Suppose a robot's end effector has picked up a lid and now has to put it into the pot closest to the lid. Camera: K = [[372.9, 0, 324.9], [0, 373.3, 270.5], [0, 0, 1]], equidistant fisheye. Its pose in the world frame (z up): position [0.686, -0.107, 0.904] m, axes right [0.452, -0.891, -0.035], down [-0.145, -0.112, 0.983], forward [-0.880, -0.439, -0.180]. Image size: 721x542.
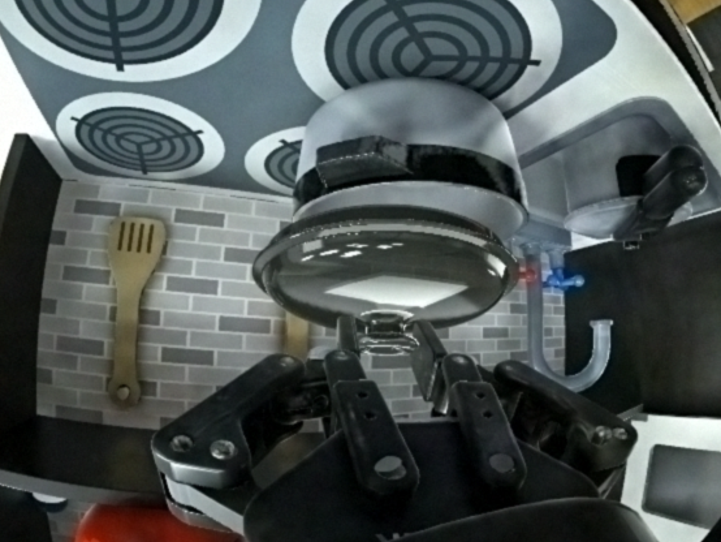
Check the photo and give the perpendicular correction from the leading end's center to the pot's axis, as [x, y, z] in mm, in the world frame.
[-5.4, -19.9, 0.0]
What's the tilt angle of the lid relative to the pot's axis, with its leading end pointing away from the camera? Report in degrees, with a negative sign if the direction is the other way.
+12.0
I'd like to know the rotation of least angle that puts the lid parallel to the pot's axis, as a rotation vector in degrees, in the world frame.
[7, -10, 0]
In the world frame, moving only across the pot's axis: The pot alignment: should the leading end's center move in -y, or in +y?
-y
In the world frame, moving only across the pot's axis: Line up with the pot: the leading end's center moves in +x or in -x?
-x
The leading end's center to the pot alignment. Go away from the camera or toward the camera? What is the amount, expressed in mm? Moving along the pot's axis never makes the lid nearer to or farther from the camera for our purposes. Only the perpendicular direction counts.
Can't tell exactly from this view: probably between 13.0 mm away and 23.0 mm away. I'd look again from closer, or from another side.
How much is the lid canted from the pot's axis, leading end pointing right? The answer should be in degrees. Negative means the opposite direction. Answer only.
-0.6
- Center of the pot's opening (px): (410, 230)
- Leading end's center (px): (385, 268)
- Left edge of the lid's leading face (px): (271, 269)
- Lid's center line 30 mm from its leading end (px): (385, 330)
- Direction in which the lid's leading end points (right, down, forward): [0.06, -0.92, 0.38]
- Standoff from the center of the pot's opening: 23.4 mm
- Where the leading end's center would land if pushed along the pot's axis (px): (385, 220)
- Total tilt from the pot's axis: 12.0°
